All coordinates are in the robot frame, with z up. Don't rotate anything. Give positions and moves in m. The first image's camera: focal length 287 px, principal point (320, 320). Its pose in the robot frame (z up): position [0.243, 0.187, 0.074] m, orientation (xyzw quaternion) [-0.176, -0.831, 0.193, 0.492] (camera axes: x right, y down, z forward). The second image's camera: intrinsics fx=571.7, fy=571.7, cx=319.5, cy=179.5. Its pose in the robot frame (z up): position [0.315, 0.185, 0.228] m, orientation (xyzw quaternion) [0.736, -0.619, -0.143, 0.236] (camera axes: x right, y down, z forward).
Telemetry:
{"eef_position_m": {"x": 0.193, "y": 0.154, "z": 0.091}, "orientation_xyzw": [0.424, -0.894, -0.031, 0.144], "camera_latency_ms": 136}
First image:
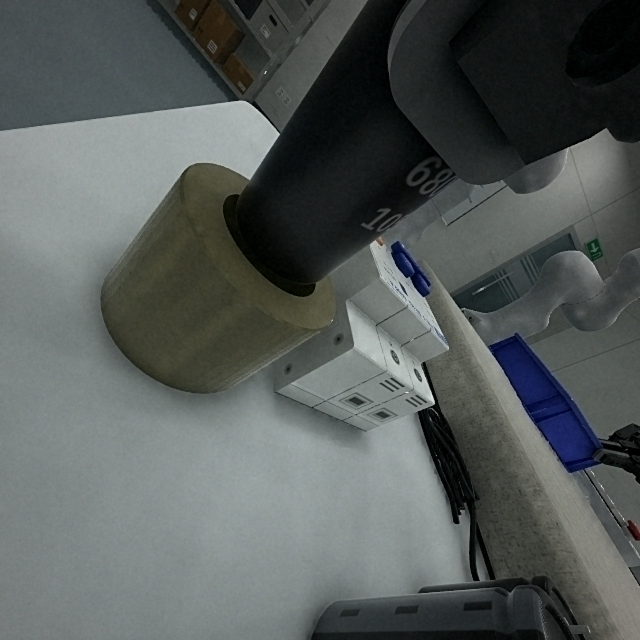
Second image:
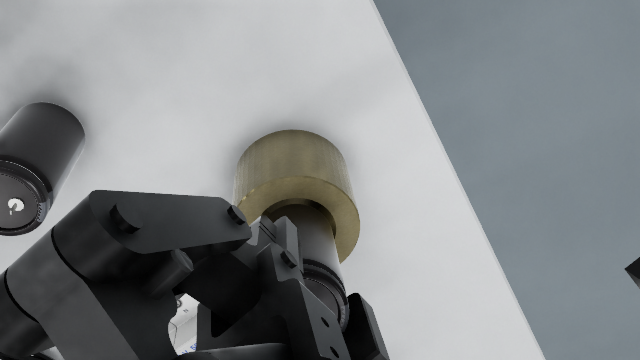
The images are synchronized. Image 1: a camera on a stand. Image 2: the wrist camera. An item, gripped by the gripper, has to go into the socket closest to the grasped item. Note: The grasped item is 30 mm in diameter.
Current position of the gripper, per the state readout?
{"x": 0.193, "y": 0.154, "z": 0.091}

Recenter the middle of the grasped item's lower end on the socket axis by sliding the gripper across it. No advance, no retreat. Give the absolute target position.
{"x": 0.193, "y": 0.154, "z": 0.091}
